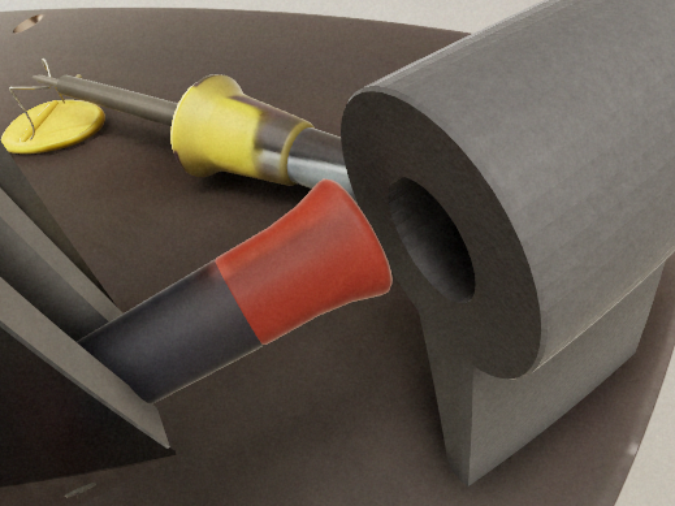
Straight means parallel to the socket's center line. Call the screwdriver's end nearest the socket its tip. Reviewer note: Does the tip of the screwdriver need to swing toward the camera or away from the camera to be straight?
The tip needs to swing 5° away from the camera.
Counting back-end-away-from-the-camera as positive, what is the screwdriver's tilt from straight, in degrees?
5 degrees
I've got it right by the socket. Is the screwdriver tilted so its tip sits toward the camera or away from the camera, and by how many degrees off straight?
Tip toward the camera, 5°
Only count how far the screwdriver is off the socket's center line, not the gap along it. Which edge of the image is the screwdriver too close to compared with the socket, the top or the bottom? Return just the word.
top
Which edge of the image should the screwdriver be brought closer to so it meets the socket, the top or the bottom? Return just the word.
bottom
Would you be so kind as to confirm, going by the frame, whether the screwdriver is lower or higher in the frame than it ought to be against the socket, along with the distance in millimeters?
Higher, 5.5 mm
